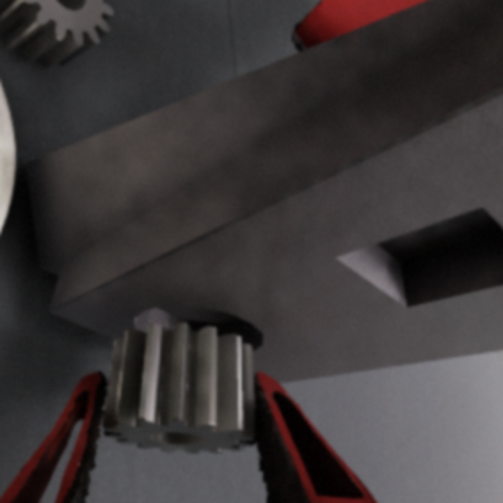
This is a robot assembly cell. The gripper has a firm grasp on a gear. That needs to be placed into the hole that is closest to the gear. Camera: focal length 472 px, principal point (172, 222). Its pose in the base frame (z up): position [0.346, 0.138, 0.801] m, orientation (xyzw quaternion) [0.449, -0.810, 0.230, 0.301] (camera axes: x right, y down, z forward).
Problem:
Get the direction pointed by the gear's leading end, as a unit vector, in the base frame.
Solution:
[0.51, -0.81, -0.29]
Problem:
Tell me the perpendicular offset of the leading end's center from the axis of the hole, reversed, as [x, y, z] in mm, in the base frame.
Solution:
[-8.4, -4.1, -3.2]
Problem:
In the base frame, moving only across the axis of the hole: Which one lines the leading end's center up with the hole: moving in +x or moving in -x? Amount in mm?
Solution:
8.4 mm -x
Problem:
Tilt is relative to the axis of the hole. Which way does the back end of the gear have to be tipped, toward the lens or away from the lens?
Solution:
Away from the lens
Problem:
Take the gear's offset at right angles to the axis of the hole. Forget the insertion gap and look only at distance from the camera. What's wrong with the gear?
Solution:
Too close to the camera.
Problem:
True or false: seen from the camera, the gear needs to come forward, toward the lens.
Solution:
False
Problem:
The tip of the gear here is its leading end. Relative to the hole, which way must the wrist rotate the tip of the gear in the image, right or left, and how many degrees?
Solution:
Right, 4.7 degrees
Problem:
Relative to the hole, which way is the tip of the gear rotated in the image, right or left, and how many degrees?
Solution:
Left, 4.7 degrees
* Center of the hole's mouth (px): (197, 333)
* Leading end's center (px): (183, 350)
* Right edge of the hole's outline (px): (262, 343)
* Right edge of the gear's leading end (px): (252, 355)
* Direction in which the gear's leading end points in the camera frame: [0.06, -0.81, 0.58]
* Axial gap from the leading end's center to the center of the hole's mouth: 9.3 mm
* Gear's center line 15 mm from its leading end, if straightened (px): (176, 400)
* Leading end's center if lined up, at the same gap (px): (194, 361)
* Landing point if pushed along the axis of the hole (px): (187, 321)
